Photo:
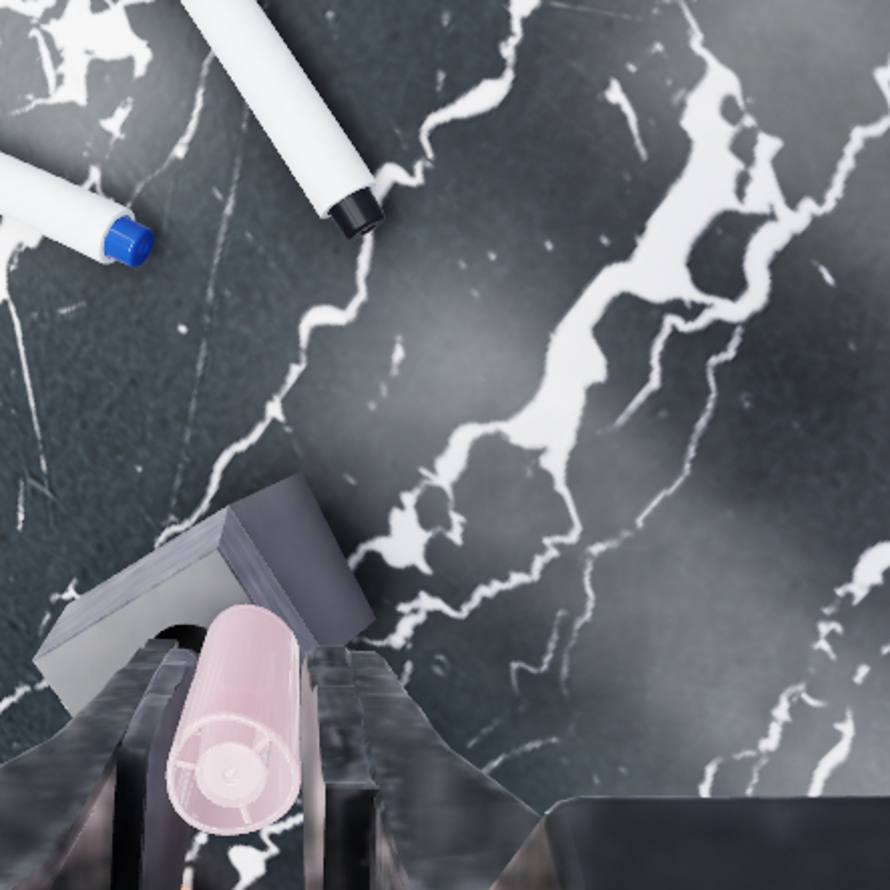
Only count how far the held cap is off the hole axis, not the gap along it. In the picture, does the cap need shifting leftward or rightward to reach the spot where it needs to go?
It needs shifting leftward.

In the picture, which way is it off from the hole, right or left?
right

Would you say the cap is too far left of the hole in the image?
No

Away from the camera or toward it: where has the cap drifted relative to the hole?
Toward it

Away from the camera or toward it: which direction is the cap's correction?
Away from the camera.
